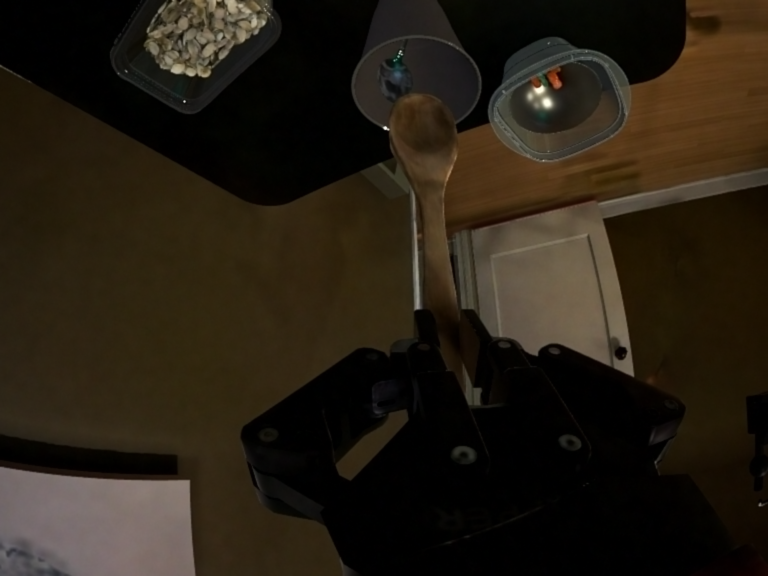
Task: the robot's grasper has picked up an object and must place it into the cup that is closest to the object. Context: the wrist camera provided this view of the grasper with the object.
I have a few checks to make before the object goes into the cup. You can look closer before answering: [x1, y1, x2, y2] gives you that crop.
[280, 0, 540, 260]
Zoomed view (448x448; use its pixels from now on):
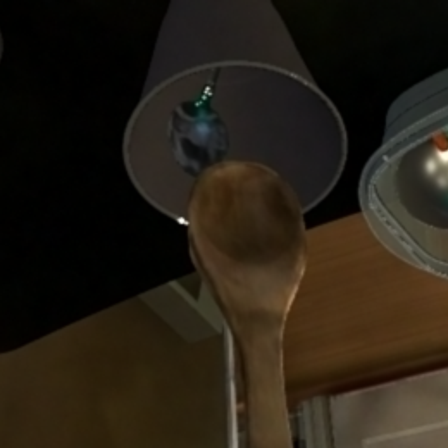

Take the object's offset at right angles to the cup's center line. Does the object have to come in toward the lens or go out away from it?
in

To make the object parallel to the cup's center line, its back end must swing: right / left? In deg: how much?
1° left

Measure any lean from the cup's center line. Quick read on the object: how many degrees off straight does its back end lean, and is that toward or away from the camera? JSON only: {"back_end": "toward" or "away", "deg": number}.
{"back_end": "toward", "deg": 2}

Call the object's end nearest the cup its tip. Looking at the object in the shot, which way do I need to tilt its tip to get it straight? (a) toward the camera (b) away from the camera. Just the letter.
a

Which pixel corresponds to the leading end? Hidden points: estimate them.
[239, 165]

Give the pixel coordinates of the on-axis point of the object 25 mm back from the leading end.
[243, 201]

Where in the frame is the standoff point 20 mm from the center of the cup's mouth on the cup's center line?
[239, 185]

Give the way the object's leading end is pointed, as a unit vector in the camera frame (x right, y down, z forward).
[-0.01, -0.93, 0.38]

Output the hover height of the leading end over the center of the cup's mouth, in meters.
0.0012

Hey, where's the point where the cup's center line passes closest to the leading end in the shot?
[236, 158]

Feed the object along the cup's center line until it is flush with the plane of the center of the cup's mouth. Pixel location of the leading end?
[239, 164]
